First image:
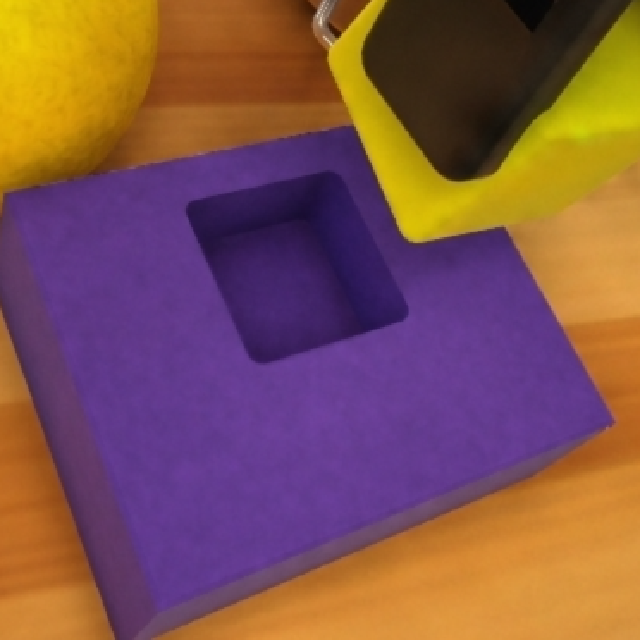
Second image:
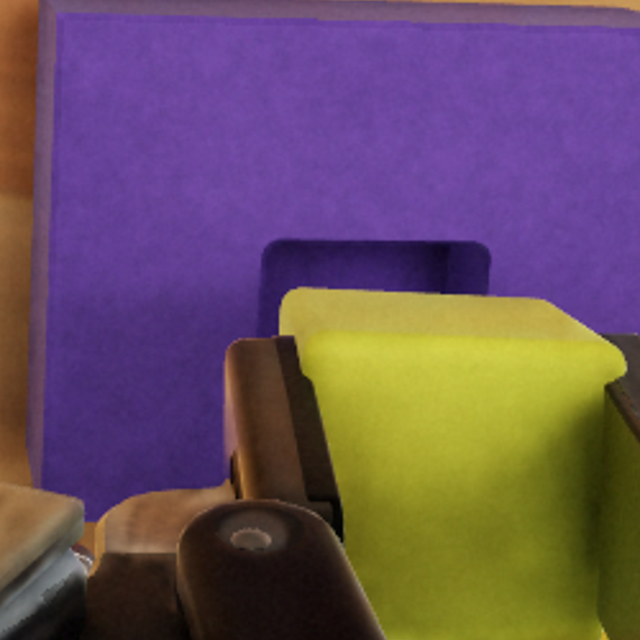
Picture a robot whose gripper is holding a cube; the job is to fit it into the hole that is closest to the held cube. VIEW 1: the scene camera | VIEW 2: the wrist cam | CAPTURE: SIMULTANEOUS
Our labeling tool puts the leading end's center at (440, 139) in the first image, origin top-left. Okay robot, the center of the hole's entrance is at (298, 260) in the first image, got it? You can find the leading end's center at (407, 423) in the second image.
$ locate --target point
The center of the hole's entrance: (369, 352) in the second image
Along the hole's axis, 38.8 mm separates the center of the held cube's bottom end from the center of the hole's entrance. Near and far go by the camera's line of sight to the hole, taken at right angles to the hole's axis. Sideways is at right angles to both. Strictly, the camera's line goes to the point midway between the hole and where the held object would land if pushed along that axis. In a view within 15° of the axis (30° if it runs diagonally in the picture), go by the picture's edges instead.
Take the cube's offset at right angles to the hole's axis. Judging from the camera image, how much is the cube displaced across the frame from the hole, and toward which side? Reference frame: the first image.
7 mm toward the right
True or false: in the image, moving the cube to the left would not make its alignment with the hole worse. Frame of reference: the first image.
True
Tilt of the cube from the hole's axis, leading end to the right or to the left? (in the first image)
left
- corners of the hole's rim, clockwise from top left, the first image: (181, 202), (337, 168), (413, 317), (253, 367)
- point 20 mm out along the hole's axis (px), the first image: (340, 196)
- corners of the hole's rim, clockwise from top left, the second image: (262, 238), (492, 241), (471, 461), (248, 462)
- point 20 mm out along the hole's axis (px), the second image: (413, 402)
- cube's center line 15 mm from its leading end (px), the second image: (431, 458)
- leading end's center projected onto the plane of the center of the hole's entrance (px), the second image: (322, 322)
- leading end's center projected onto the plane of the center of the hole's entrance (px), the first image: (342, 273)
